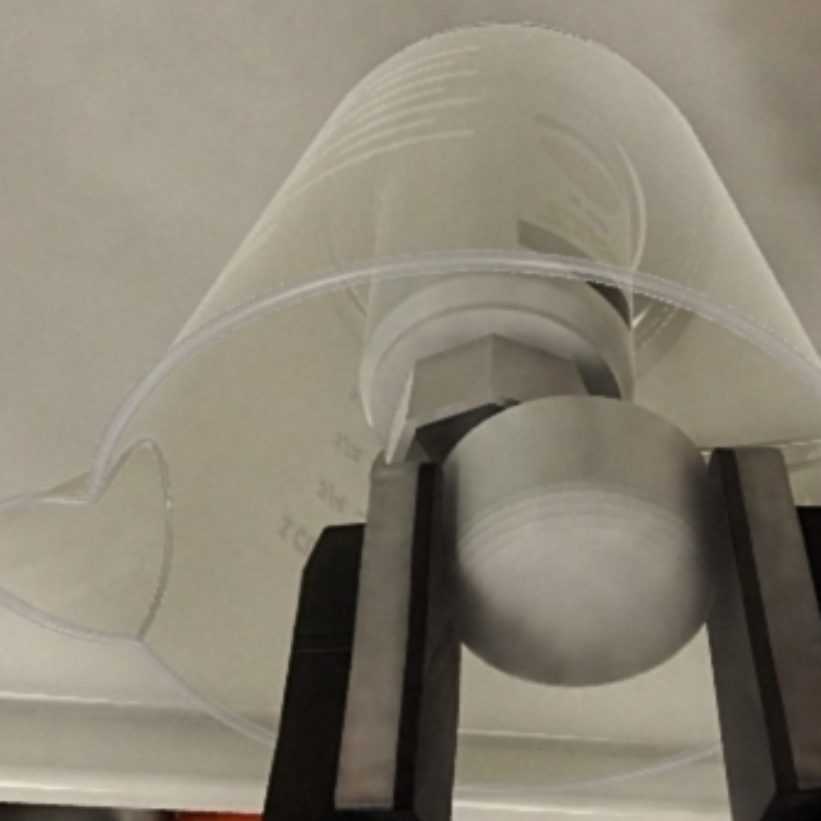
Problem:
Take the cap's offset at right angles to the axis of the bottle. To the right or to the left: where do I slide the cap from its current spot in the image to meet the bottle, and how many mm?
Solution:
To the left, 9.3 mm

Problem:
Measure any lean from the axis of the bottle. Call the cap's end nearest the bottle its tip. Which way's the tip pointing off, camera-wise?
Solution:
Away from the camera.

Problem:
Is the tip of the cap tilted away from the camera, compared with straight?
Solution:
Yes

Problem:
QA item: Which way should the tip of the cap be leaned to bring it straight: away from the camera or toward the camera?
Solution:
The tip should be leaned 3° toward the camera.
